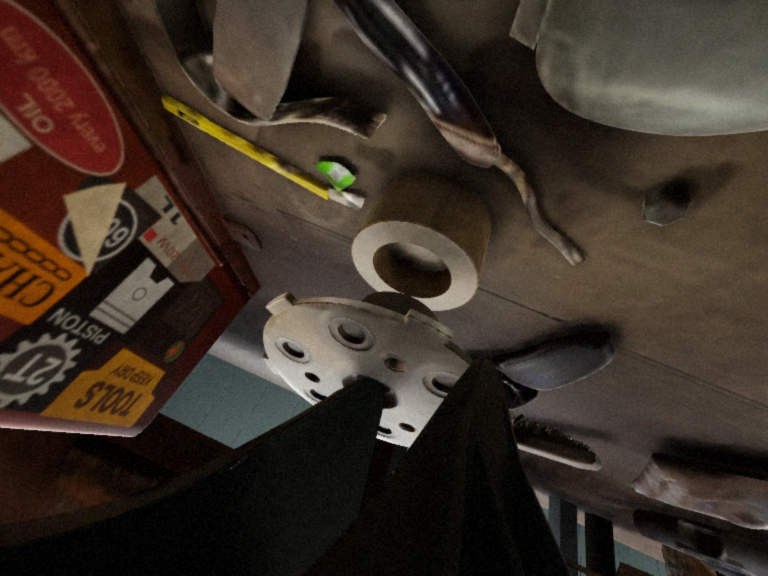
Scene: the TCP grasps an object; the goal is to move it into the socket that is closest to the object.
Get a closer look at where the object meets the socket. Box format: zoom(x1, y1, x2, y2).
zoom(270, 210, 540, 480)
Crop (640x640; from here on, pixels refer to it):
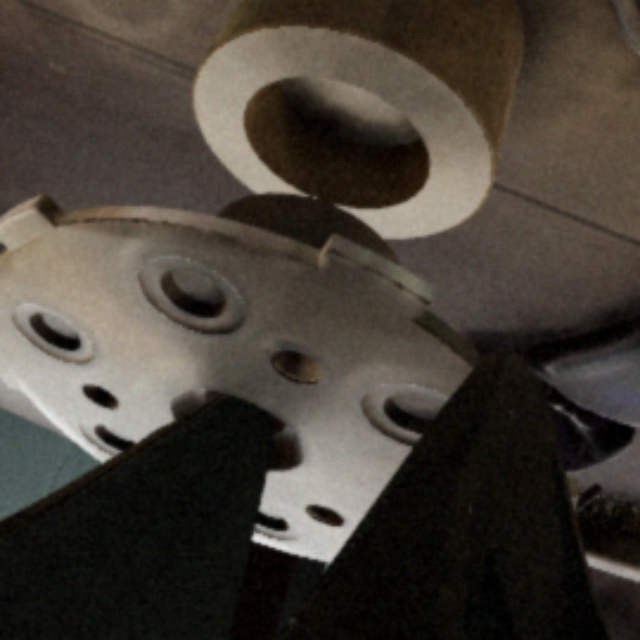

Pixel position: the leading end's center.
(301, 268)

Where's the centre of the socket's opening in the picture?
(332, 149)

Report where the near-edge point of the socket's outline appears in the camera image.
(357, 86)

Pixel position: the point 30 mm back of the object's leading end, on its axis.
(258, 376)

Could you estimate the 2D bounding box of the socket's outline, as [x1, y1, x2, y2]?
[244, 76, 429, 209]

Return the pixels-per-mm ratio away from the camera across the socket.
2.2

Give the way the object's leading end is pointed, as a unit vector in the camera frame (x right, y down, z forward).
[0.33, -0.63, 0.70]

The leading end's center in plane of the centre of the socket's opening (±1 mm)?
No

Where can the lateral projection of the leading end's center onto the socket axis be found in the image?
(283, 267)

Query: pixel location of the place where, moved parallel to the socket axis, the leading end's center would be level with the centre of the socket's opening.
(349, 148)

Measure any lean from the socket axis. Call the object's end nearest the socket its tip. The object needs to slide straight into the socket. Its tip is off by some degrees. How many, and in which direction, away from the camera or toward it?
13 degrees, away from the camera.

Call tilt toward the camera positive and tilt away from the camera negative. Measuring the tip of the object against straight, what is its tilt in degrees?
-13°

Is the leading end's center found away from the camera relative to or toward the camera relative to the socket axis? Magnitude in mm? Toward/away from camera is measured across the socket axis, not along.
Toward, 3.1 mm

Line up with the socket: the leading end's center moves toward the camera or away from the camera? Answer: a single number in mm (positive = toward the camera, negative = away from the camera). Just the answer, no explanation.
-3.1
